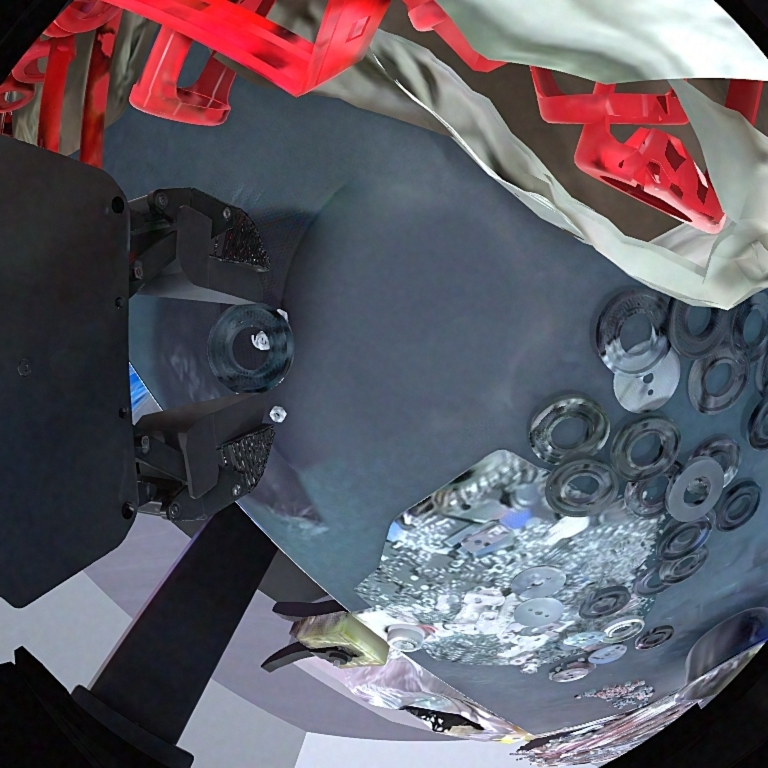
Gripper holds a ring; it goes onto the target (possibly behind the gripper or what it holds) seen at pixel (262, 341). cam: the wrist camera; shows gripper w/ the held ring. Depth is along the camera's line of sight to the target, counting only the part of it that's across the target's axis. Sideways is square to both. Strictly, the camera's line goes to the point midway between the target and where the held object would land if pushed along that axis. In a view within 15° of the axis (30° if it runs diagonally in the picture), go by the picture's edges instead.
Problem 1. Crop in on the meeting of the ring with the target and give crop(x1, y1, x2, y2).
crop(190, 270, 340, 420)
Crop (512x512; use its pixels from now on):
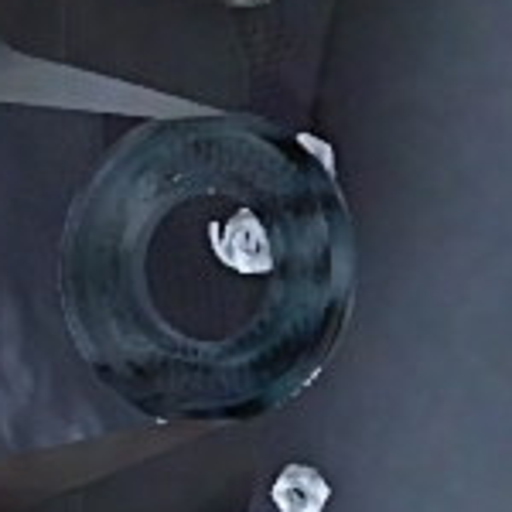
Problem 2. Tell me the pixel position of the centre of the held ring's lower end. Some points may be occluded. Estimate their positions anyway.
(211, 267)
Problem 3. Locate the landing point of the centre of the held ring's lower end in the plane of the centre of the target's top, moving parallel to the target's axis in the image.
(244, 244)
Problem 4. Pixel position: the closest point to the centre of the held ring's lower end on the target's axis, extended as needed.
(213, 267)
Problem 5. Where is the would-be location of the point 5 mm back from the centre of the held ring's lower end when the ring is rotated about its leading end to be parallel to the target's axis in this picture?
(195, 278)
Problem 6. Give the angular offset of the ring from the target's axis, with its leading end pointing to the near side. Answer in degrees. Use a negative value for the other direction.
-19
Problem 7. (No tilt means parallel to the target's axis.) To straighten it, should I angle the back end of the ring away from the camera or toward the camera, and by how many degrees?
Away from the camera, 19 degrees
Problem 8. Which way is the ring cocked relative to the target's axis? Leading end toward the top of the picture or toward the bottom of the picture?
down
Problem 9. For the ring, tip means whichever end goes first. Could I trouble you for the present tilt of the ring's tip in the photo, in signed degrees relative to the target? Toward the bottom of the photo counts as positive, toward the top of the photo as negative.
+12°
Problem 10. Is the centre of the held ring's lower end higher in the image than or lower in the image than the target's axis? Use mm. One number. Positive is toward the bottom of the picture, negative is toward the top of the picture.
0
